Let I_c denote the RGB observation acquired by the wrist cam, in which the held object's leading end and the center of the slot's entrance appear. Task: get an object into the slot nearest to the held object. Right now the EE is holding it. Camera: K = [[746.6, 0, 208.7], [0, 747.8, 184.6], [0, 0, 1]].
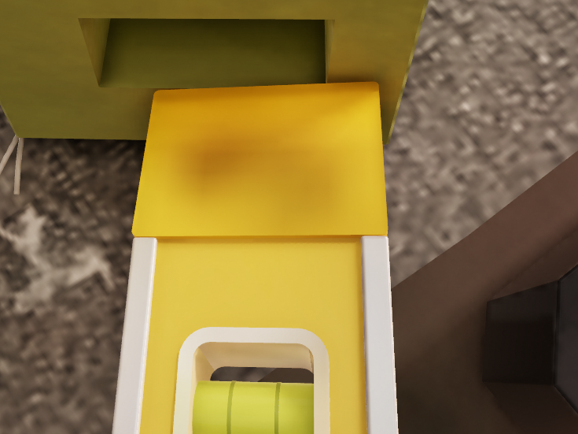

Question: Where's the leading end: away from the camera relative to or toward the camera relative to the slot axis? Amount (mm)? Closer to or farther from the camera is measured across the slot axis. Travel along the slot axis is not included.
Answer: Away, 10.1 mm

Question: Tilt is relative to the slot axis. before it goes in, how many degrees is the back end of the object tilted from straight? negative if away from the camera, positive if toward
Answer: -3°

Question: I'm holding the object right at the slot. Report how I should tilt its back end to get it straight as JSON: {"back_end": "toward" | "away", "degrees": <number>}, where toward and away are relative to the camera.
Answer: {"back_end": "toward", "degrees": 3}

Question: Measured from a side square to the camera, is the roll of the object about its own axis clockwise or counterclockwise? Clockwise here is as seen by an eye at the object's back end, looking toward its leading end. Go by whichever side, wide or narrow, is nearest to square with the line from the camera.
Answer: Counterclockwise

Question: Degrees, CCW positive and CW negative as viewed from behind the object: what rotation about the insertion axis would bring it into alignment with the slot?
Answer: -5°

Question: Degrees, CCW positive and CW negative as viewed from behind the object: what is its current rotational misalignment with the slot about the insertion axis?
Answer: 5°

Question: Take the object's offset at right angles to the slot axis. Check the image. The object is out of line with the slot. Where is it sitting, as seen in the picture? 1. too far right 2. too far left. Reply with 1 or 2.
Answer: 1

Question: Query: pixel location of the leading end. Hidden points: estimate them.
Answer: [265, 97]

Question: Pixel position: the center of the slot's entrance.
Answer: [208, 56]

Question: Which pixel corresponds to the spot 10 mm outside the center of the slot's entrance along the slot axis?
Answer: [204, 104]

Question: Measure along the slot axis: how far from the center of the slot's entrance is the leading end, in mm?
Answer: 0.6 mm

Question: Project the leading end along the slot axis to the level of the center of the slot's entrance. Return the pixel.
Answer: [265, 94]
